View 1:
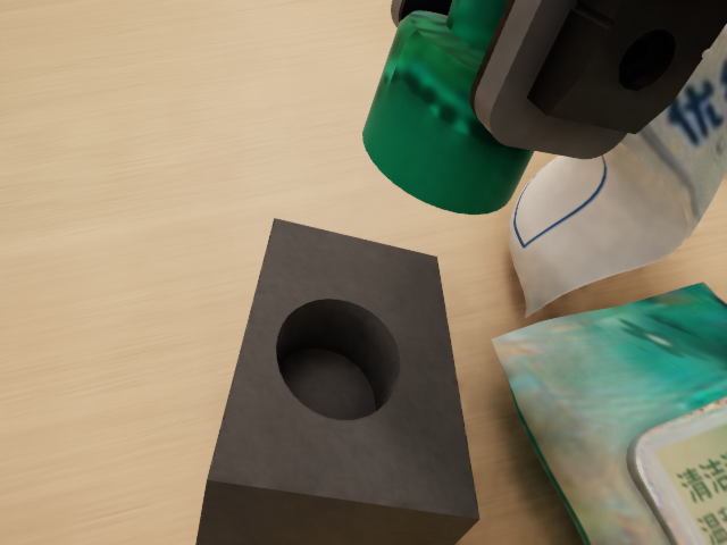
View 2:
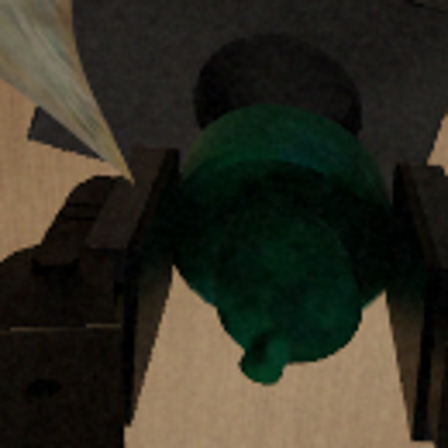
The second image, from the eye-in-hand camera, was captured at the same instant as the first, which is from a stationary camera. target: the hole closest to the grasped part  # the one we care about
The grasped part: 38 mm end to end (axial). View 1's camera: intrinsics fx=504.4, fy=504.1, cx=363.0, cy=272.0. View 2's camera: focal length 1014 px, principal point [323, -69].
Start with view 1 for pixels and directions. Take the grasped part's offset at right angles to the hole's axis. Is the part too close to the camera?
No.

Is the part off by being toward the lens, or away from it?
Away from the lens, 2 mm.

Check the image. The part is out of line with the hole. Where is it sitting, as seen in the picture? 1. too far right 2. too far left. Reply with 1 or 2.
1

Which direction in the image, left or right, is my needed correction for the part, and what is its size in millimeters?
Left, 4 mm
